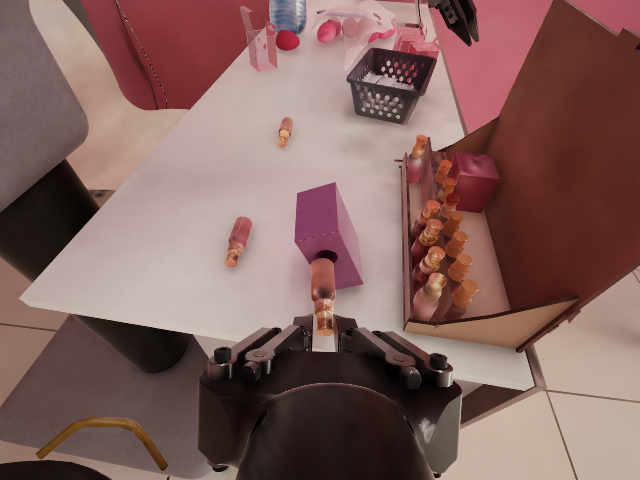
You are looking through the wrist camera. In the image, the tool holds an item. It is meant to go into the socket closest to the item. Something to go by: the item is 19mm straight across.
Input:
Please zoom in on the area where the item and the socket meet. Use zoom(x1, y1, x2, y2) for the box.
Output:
zoom(270, 240, 390, 360)
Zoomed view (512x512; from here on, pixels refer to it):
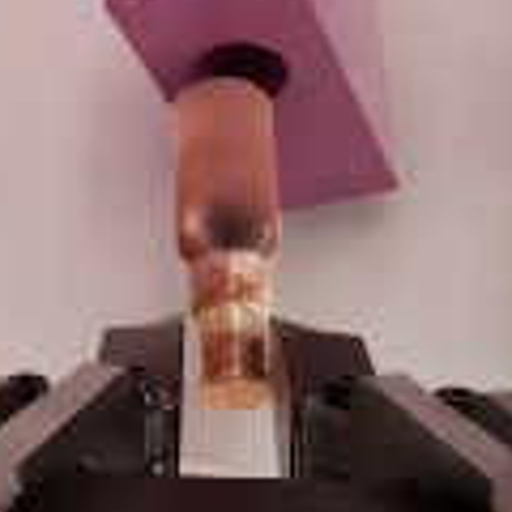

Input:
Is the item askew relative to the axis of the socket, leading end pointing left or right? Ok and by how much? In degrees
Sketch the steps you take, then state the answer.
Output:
Leading end at (221,102)
50 mm back along its center line: (232,345)
If it were straight, that would be at (226,344)
The difference has a component of 6.2 px right
At about 5.96 px/mm, that's 6.2 / 5.96 = 1.0 mm
Its rear end leans asin(1.0 / 50) = 1° that way, so its leading end points left
So: Left, 1°

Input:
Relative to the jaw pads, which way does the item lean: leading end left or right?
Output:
Left

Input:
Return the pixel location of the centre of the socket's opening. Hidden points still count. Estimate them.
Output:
(238,75)

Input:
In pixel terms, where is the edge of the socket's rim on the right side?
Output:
(291,74)

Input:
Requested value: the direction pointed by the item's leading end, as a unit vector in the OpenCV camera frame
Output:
[-0.03, -0.77, 0.64]

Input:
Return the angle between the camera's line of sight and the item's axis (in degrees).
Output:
55°

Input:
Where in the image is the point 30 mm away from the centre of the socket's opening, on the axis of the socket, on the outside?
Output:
(242,209)

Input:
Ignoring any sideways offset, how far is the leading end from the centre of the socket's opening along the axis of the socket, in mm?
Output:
5.0 mm

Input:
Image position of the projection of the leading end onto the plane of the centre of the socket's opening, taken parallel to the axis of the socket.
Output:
(221,81)

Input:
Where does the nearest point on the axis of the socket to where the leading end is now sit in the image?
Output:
(239,96)
